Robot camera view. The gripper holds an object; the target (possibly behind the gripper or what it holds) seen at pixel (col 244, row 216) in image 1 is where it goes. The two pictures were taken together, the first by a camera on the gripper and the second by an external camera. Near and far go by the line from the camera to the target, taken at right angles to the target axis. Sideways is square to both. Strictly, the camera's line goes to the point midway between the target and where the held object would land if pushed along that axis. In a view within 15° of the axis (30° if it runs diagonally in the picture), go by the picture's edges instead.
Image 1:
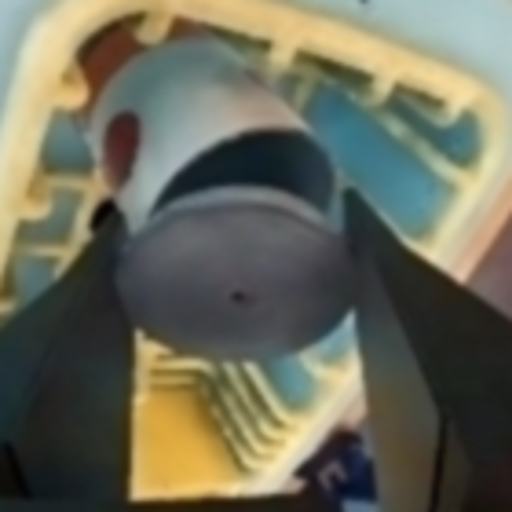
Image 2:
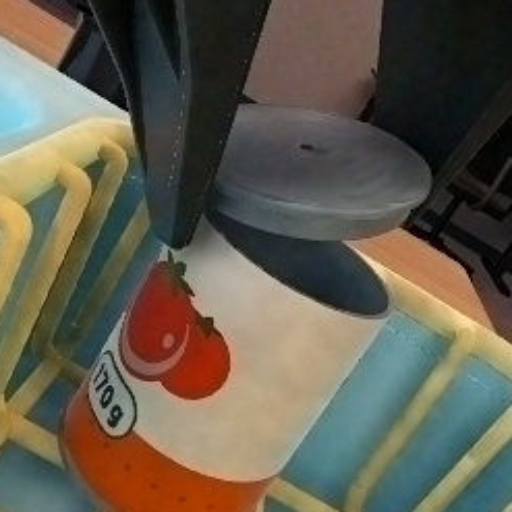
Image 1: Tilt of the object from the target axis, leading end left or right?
Right
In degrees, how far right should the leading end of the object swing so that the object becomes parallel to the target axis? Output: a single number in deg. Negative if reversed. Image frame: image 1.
-22
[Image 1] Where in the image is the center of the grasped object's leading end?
(237, 265)
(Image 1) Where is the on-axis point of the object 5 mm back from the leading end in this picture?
(238, 285)
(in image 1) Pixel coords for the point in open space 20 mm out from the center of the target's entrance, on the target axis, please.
(290, 281)
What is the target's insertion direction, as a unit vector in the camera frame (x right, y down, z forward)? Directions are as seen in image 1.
[-0.32, -0.62, 0.72]
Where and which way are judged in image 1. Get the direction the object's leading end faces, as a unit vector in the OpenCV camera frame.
[0.09, -0.69, 0.72]
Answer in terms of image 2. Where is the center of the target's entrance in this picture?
(296, 246)
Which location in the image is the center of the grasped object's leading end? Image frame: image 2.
(300, 184)
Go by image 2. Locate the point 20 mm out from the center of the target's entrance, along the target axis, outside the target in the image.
(351, 160)
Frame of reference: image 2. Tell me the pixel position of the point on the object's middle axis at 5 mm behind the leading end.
(304, 159)
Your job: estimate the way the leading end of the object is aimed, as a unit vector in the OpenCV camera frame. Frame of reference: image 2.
[-0.17, 0.89, 0.43]
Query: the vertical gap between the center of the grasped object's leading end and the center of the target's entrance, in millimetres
12 mm
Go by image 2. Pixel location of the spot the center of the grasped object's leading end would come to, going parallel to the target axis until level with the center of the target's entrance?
(267, 235)
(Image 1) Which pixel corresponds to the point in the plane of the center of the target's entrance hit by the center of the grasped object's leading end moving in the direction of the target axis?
(213, 228)
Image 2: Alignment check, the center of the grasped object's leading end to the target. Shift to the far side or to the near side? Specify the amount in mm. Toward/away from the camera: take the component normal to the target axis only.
Far side, 4 mm
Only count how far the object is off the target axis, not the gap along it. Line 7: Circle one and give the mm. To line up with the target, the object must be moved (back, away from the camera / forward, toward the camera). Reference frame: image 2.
Back, away from the camera, 4 mm
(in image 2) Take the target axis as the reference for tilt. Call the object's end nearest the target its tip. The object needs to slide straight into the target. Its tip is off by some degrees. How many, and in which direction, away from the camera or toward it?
14 degrees, away from the camera.
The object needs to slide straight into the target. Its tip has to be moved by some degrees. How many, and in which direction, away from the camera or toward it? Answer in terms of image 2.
14 degrees, toward the camera.
